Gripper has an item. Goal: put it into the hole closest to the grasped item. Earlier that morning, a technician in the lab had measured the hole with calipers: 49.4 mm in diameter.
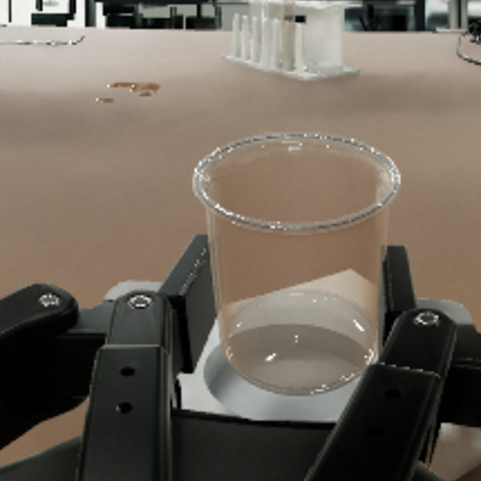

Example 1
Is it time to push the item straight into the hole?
Not yet. Swing the item's tail end 8 degrees farther from the camera, pivoting on its leading end. Shift the item 3.2 mm left. Then guide it straight in.
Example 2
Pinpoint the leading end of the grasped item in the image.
(300, 346)
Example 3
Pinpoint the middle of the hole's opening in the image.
(289, 369)
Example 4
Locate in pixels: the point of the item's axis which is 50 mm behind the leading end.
(296, 202)
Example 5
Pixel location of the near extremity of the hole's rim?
(289, 425)
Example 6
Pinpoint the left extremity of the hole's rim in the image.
(203, 366)
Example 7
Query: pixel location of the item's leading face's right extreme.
(373, 343)
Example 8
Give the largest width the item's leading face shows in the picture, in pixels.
147 px
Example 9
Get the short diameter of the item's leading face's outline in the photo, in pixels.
97 px
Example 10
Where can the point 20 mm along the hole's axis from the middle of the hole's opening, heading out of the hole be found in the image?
(287, 315)
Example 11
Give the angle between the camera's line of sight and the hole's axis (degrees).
51 degrees
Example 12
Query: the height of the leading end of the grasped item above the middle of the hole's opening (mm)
8.2 mm
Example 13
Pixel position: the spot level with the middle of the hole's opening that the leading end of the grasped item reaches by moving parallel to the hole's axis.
(300, 367)
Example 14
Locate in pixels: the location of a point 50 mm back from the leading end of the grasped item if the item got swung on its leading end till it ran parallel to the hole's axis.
(298, 190)
